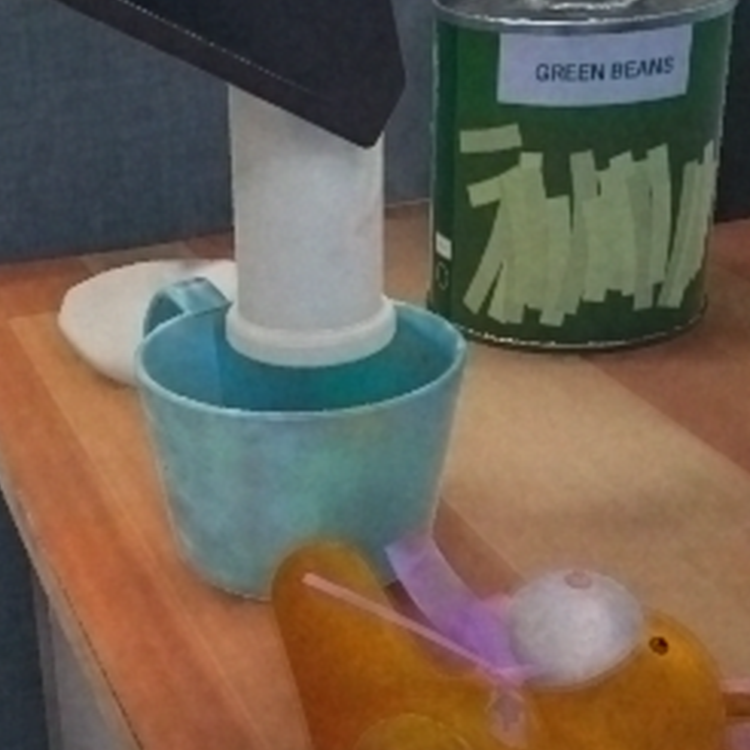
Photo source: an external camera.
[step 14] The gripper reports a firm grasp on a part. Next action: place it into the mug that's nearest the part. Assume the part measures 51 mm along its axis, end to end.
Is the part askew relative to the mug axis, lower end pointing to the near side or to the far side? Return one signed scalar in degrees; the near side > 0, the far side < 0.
-1
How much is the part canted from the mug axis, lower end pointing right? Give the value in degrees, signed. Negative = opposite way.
0
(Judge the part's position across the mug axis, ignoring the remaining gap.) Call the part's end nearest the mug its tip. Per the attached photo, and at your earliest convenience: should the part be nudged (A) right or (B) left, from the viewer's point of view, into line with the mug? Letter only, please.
B
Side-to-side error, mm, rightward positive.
2 mm
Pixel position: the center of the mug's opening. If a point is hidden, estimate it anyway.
(297,348)
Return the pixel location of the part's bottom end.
(310,335)
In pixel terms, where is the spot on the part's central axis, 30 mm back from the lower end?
(306,171)
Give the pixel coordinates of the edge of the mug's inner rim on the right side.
(457,343)
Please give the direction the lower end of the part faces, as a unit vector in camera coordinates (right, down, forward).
[0.09, 0.87, 0.48]
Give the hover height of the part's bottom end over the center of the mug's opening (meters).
0.002 m
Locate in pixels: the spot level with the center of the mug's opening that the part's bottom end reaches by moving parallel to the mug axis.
(310,346)
